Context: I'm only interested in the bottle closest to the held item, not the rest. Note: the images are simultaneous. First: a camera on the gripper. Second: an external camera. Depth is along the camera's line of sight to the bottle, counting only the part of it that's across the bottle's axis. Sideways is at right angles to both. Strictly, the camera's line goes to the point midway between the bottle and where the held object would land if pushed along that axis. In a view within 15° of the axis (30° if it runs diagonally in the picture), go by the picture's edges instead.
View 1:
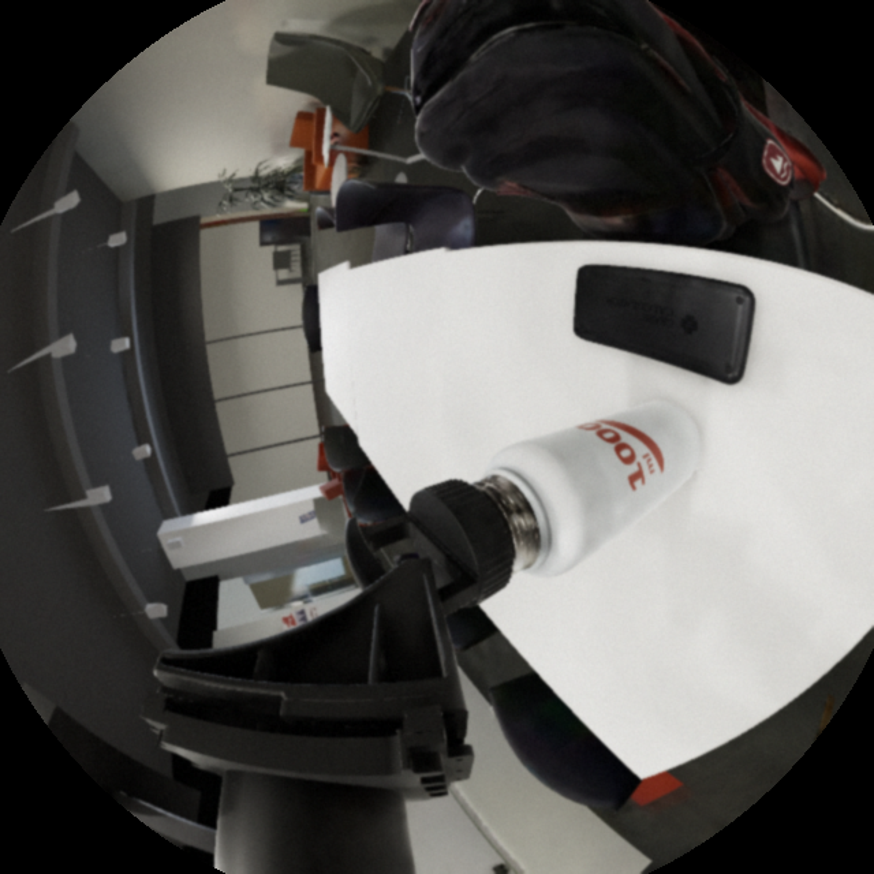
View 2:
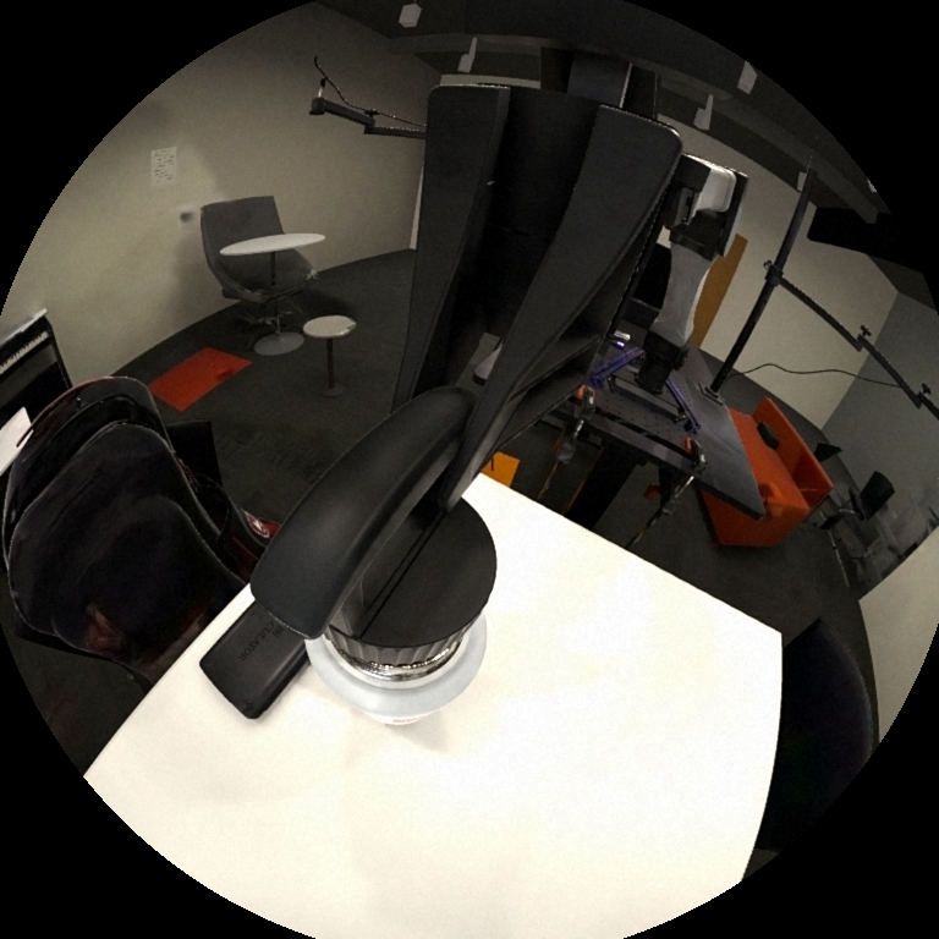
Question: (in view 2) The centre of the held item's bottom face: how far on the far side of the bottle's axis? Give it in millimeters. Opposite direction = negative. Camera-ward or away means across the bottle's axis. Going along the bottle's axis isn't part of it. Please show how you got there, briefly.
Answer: View 2: leading end at [391, 576], bottle at [395, 598]
View 1: leading end at [471, 536], bottle at [484, 532]
Let g be the gap along the axis, d the offset away from view 2's camera, and s the offset to the right in view 2
s ≈ -1.7 mm
In view 2 it looks 8.1 mm out along the axis: 0.38 g + 0.93 d + 0.02 s = 8.1
In view 1 it looks 7.2 mm out along the axis: 0.88 g - 0.45 d + 0.12 s = 7.2
Solving: g = 10.7 mm, d = 4.4 mm
Answer: 4.4
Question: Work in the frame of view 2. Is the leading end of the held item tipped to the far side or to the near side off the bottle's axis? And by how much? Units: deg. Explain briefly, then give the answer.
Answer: If it were straight, the held item would be seen about 26° from end-on
It's seen about 29° from end-on
Its back end leans 29 - 26 = 3° to the far side, so its leading end points to the near side
Answer: 3° to the near side
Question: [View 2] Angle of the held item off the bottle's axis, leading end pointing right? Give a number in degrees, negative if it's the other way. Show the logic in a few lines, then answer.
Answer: Leading end at [391, 576]
50 mm back along its center line: [402, 481]
If it were straight, that would be at [393, 488]
The difference has a component of 8.1 px right
At about 3.92 px/mm, that's 8.1 / 3.92 = 2.1 mm
Its back end leans asin(2.1 / 50) = 2° that way, so its leading end points left
Answer: -2
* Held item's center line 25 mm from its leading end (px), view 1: [433, 554]
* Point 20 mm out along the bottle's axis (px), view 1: [454, 544]
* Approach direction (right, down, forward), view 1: [0.88, -0.21, 0.43]
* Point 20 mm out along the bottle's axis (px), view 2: [396, 576]
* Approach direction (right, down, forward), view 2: [-0.19, 0.69, 0.70]
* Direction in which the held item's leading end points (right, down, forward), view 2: [-0.23, 0.72, 0.65]
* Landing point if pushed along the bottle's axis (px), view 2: [391, 587]
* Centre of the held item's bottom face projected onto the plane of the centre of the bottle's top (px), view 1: [487, 530]
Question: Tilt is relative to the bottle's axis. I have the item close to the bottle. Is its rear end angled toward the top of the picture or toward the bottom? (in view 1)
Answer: Bottom
